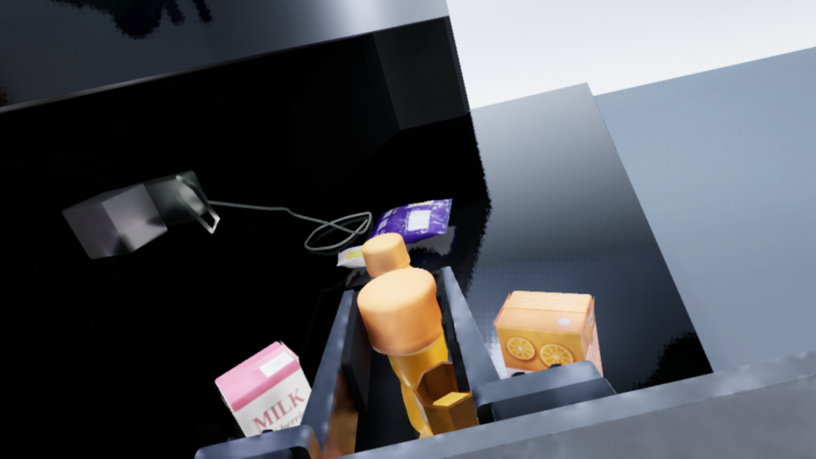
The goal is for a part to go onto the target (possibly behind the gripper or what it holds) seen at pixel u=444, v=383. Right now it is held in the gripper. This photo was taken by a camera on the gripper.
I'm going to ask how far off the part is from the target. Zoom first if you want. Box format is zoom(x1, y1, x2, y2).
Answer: zoom(320, 250, 520, 450)
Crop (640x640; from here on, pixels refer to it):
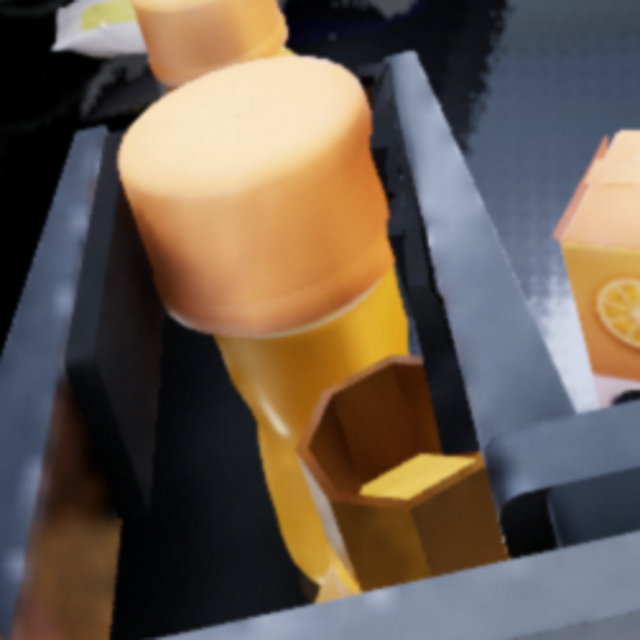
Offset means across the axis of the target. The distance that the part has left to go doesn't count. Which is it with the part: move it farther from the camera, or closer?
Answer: Move it closer to the camera, 10.7 mm.
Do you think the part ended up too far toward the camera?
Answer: No
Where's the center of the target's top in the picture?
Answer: (397, 425)
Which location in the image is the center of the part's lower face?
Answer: (281, 251)
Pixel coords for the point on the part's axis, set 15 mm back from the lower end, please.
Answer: (247, 146)
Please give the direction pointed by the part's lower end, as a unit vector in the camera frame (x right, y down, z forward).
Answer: [0.27, 0.90, 0.35]
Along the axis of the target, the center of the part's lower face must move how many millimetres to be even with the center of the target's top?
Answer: 21.3 mm
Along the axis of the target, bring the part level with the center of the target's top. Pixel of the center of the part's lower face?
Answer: (327, 386)
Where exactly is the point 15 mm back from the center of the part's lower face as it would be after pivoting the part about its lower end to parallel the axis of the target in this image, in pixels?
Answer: (246, 147)
